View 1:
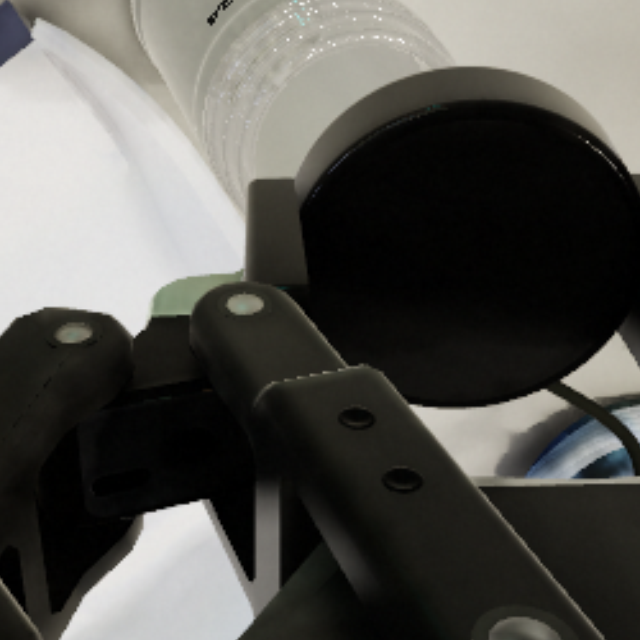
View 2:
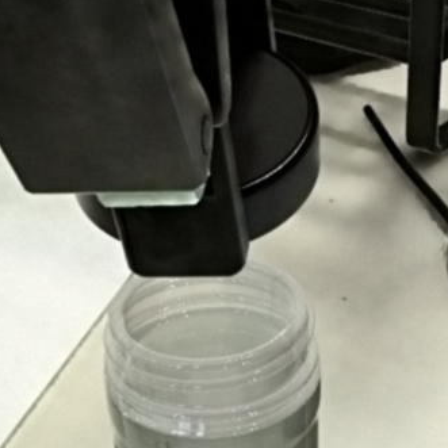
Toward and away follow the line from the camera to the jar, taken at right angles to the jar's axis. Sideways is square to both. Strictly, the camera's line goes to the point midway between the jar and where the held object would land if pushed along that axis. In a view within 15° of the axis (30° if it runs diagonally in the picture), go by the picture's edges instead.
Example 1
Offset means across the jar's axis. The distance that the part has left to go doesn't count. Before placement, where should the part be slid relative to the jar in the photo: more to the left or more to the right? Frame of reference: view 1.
It should be slid more to the left.

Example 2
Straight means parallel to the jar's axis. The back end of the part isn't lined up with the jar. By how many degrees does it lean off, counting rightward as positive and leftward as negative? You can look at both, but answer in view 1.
-13°
